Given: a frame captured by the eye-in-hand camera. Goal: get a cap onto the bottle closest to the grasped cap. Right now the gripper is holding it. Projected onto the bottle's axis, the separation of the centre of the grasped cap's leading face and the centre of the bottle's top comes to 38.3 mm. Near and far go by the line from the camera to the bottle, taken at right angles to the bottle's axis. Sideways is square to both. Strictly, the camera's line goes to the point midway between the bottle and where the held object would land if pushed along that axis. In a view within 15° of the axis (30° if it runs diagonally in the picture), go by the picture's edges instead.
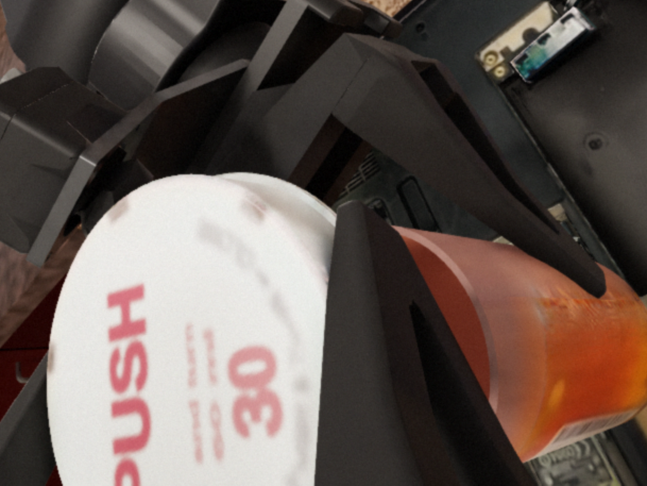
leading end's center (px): (231, 358)
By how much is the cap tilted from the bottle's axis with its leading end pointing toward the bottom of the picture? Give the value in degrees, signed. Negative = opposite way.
-5.8
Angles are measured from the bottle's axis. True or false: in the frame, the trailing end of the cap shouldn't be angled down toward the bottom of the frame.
True
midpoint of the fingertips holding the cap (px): (223, 272)
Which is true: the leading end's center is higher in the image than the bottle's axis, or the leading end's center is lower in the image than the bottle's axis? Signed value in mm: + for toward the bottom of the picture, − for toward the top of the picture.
-1
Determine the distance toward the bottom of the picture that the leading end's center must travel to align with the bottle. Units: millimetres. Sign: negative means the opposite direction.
1
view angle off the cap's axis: 38.2°
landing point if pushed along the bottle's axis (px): (378, 348)
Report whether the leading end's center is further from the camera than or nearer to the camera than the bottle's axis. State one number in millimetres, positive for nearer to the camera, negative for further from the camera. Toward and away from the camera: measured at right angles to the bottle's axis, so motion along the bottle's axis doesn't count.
0
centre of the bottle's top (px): (379, 351)
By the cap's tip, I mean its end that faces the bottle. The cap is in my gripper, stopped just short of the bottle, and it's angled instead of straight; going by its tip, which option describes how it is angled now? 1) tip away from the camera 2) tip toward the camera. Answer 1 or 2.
1
